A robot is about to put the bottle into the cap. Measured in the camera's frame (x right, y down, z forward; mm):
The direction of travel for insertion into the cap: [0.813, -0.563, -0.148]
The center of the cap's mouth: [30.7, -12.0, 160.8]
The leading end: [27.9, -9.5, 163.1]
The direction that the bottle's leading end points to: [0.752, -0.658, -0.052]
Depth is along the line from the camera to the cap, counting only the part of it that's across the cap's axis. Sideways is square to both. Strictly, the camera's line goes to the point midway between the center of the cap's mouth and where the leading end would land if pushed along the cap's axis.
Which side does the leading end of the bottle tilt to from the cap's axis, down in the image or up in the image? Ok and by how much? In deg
up, 7°

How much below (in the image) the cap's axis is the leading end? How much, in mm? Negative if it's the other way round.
0.4

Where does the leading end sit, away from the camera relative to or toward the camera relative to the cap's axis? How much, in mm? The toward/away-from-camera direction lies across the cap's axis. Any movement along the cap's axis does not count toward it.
away, 1.8 mm

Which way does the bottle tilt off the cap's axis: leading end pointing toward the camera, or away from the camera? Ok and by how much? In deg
away, 5°
